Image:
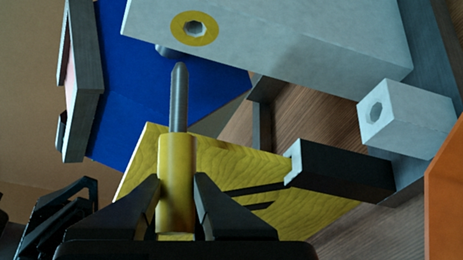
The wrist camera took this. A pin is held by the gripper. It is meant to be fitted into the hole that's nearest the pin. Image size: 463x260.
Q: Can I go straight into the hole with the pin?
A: No. Swing the pin's tail end 4° left and 15° towards the camera, pivoting on its leading end. Move the pin 5.1 mm right and 11.0 mm away from the camera. Then push it straight in.
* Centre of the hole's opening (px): (194, 29)
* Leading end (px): (180, 63)
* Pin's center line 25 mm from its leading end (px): (178, 113)
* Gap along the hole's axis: 34.9 mm
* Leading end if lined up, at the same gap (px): (189, 79)
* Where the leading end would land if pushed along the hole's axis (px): (186, 12)
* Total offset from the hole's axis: 12.1 mm
